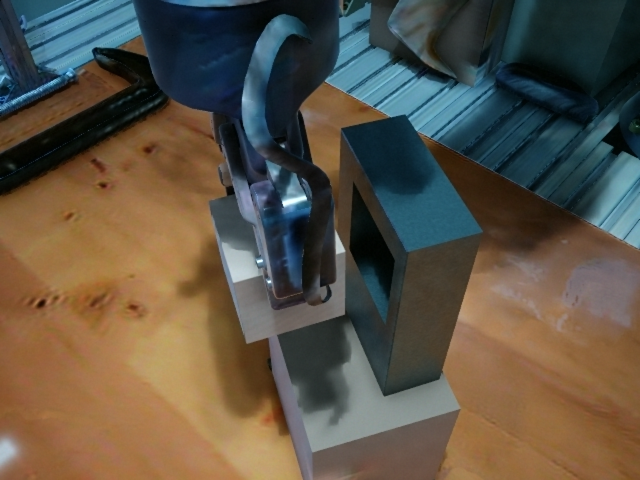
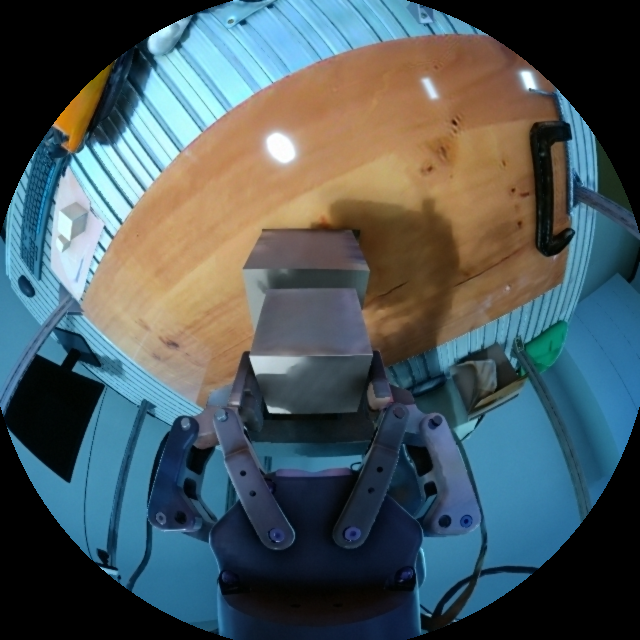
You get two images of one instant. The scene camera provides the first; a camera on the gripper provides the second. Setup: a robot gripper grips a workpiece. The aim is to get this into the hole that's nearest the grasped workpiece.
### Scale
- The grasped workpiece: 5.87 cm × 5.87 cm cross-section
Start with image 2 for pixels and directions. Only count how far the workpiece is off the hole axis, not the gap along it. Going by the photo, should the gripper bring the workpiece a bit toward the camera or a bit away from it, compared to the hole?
A bit away from the camera, 6.9 mm.
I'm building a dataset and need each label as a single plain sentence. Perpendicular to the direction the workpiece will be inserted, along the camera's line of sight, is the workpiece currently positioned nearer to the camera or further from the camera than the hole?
It is positioned nearer to the camera.
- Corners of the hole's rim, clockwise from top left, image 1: (353, 180), (394, 260), (385, 325), (349, 249)
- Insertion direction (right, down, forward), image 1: [0.95, -0.24, 0.21]
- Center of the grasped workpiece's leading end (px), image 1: (327, 245)
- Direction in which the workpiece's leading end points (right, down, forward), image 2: [-0.01, 0.77, 0.64]
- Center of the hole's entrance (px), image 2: (302, 387)
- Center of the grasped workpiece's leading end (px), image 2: (312, 378)
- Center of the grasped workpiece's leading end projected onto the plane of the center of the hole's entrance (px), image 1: (364, 236)
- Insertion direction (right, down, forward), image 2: [-0.01, 0.75, 0.66]
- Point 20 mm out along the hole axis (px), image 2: (301, 373)
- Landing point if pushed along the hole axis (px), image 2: (313, 393)
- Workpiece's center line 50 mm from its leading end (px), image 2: (311, 327)
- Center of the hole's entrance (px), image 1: (369, 254)
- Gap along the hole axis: 2.25 cm
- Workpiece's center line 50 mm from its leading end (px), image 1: (242, 269)
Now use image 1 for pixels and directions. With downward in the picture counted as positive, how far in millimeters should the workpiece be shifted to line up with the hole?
+10.7 mm
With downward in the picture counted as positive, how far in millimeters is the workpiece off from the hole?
-10.7 mm
